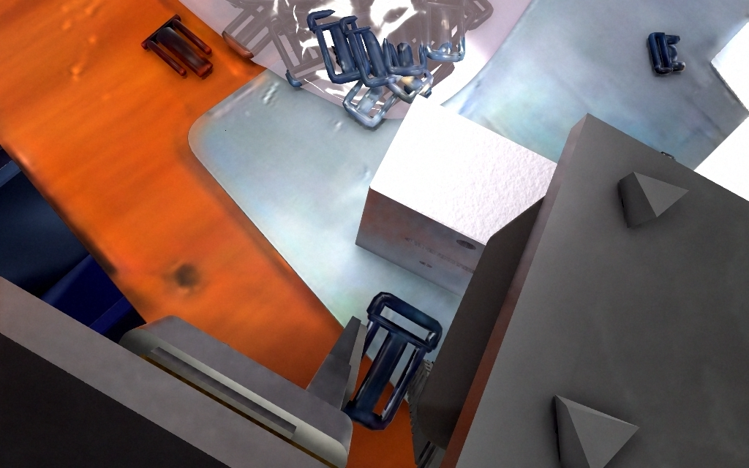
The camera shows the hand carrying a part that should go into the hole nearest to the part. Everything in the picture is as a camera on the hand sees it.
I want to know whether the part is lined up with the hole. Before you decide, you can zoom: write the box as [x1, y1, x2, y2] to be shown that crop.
[250, 148, 570, 468]
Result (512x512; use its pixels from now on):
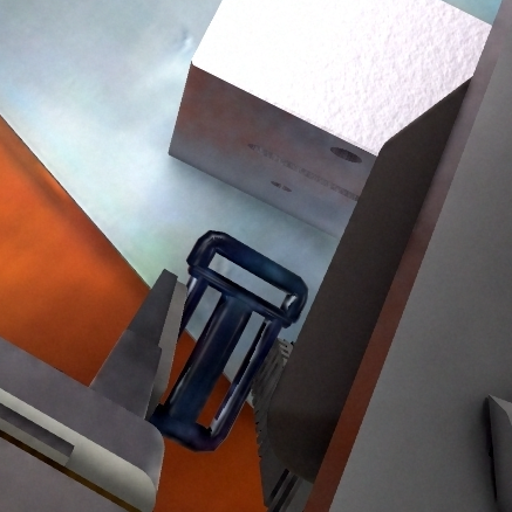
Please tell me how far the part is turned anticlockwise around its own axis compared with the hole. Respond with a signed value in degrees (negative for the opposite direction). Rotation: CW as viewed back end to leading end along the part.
-11
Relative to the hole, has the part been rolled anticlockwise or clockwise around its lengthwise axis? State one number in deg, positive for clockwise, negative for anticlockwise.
11
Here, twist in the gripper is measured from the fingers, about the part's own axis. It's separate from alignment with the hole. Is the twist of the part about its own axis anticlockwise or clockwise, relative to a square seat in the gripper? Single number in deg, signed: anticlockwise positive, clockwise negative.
-12
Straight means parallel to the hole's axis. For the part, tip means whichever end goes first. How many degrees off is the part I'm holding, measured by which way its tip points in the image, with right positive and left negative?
3°
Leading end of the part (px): [262, 254]
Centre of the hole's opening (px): [307, 173]
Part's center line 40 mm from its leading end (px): [174, 420]
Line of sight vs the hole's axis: 77 degrees
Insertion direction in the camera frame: [0.44, -0.88, 0.20]
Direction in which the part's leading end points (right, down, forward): [0.49, -0.85, 0.19]
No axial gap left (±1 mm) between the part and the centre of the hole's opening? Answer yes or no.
No
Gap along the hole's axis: 22 mm
